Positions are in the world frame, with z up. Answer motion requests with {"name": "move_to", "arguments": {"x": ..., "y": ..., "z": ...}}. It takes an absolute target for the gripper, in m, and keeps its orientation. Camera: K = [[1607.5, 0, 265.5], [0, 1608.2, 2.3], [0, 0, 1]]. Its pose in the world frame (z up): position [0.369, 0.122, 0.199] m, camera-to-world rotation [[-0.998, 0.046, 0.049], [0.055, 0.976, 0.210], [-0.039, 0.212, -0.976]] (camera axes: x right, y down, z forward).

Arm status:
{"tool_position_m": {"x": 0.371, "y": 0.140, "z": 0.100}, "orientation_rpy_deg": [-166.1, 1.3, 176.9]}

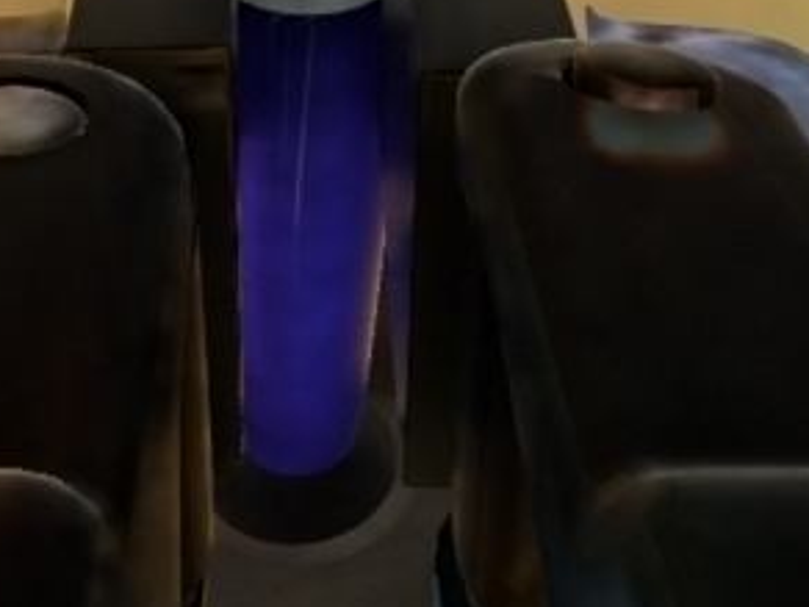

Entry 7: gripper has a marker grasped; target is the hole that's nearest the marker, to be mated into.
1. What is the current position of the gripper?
{"x": 0.371, "y": 0.140, "z": 0.100}
